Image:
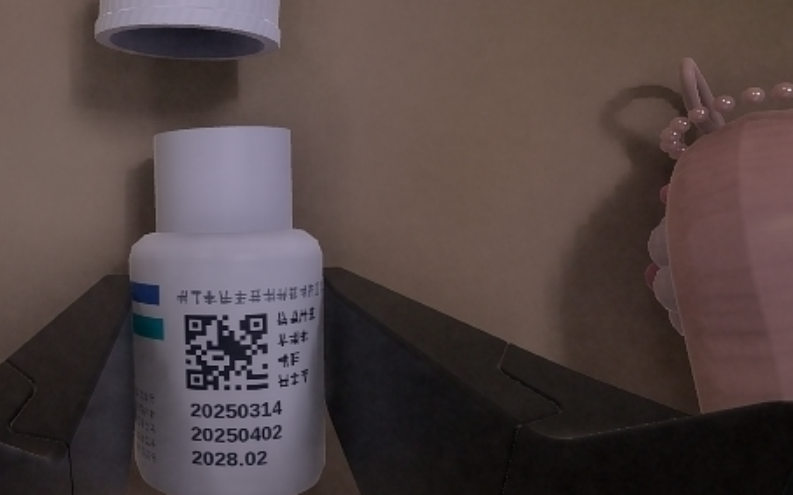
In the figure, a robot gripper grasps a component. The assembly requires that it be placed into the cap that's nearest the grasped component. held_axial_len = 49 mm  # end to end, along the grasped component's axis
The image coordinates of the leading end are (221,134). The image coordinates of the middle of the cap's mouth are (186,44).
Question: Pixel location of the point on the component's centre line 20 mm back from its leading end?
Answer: (224,276)

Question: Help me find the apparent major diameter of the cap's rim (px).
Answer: 157

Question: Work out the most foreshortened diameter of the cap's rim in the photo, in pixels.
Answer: 30

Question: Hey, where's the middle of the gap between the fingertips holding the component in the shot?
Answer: (207,305)

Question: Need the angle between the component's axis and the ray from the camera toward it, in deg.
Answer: 84.6

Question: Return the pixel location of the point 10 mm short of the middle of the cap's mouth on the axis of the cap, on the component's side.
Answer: (181,119)

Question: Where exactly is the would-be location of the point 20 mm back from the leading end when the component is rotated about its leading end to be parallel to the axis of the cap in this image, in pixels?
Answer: (211,275)

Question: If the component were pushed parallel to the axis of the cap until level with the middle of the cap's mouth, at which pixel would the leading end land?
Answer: (227,49)

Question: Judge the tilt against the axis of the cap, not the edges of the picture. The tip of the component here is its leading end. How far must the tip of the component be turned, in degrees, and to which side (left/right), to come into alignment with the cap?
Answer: 5.2 degrees, right

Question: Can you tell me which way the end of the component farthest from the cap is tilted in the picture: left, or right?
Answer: Right

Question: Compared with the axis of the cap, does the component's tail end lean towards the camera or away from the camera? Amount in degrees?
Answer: 1.5° towards

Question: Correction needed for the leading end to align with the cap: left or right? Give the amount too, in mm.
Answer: 6 mm left

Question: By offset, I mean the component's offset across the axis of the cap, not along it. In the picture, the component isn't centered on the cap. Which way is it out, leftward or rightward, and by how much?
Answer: Rightward, 6 mm

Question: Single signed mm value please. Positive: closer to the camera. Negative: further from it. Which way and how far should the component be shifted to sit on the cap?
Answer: 3

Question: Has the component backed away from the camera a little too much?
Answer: Yes

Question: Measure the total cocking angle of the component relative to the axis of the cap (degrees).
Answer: 5.4
